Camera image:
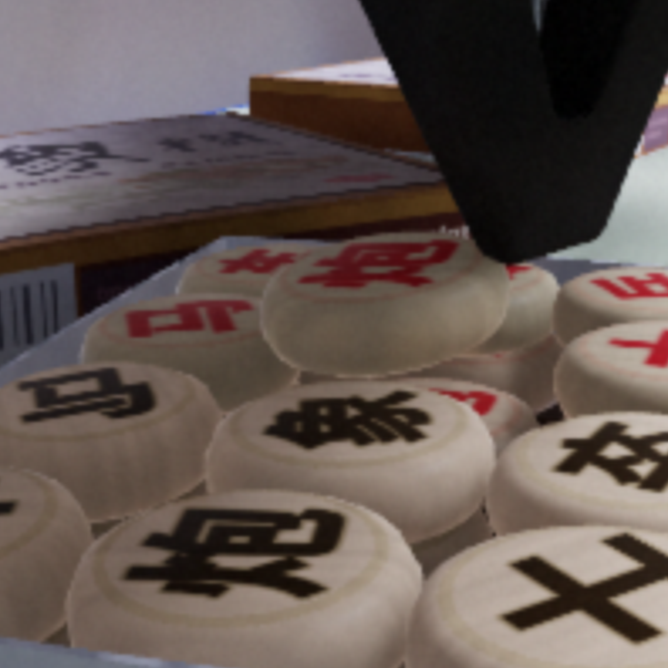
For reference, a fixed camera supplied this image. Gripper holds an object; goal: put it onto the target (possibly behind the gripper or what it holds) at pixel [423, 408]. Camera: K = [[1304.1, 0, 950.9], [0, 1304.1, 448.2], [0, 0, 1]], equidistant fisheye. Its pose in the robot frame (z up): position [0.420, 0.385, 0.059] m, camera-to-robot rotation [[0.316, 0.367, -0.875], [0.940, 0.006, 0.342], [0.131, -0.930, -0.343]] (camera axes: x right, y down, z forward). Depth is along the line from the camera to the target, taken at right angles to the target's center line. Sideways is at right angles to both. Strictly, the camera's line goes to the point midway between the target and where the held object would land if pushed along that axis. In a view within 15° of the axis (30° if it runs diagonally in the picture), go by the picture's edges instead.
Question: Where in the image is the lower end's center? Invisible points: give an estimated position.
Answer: [389, 336]
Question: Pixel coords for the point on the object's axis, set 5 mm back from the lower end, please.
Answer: [383, 291]
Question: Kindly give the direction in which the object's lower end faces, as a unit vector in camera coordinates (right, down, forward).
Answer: [-0.05, 0.89, 0.45]
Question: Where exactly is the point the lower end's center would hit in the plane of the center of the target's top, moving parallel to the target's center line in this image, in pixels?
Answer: [390, 415]
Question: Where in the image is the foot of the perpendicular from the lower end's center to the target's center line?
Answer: [423, 330]
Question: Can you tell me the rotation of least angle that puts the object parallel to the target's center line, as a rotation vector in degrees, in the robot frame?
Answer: [-7, -5, 0]
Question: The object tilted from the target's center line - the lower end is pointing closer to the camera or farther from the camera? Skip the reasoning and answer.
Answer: Farther
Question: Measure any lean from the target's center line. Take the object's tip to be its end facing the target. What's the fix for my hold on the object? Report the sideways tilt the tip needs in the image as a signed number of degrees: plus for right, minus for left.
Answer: -7°
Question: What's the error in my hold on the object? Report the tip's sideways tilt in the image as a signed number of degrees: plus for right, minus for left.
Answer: 7°
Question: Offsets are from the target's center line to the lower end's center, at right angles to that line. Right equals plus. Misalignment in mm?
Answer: -3.7 mm
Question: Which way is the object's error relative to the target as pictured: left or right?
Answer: Left
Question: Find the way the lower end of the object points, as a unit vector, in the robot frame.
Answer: [-0.09, 0.11, -0.99]
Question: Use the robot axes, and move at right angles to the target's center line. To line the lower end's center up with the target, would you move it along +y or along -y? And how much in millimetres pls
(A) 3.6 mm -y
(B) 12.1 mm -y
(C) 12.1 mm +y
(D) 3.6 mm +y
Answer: D
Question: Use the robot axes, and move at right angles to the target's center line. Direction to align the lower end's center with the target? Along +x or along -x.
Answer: -x
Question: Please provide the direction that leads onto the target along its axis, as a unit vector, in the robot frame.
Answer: [0.00, 0.00, -1.00]
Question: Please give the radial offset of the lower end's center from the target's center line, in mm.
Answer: 4.2 mm
